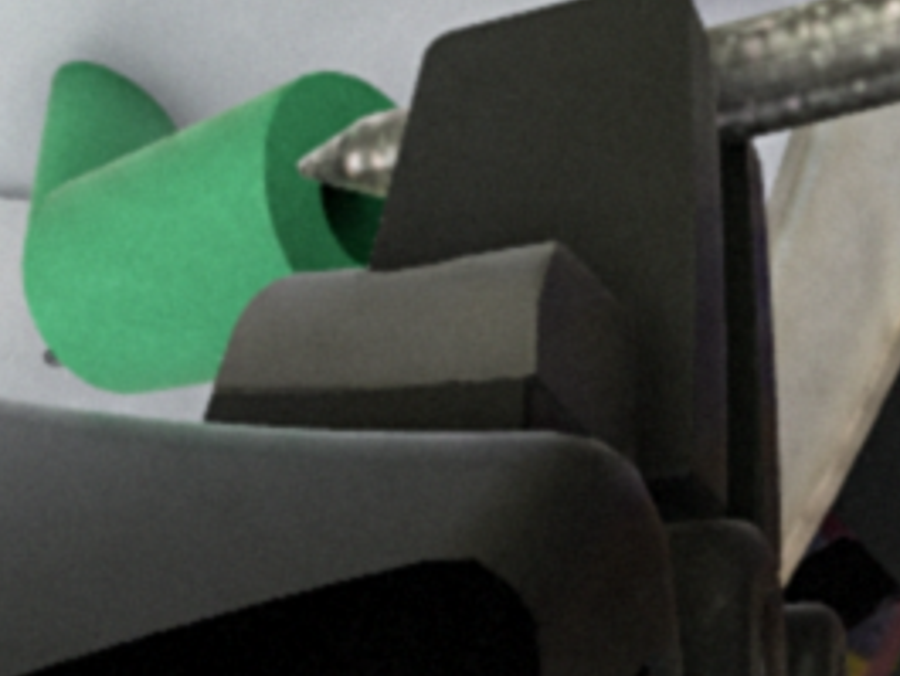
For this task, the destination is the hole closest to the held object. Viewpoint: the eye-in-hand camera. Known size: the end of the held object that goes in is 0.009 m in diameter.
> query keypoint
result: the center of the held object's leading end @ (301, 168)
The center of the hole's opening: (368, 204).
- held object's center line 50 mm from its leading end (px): (858, 51)
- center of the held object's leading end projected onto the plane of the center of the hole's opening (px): (281, 176)
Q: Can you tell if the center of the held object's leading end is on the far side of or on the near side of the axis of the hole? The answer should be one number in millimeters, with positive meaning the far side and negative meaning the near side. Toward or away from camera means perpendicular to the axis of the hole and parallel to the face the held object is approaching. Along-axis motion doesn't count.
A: -11.0
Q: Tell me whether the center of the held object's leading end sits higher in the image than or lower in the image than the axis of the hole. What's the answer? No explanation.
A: higher
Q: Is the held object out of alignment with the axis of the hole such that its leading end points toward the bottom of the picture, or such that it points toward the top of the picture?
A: up
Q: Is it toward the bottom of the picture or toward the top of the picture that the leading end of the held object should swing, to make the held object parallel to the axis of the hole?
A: down
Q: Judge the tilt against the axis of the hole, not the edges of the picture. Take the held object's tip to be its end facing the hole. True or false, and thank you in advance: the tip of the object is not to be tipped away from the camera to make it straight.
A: False
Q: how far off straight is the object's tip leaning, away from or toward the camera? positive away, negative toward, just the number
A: -7°
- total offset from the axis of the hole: 12.3 mm
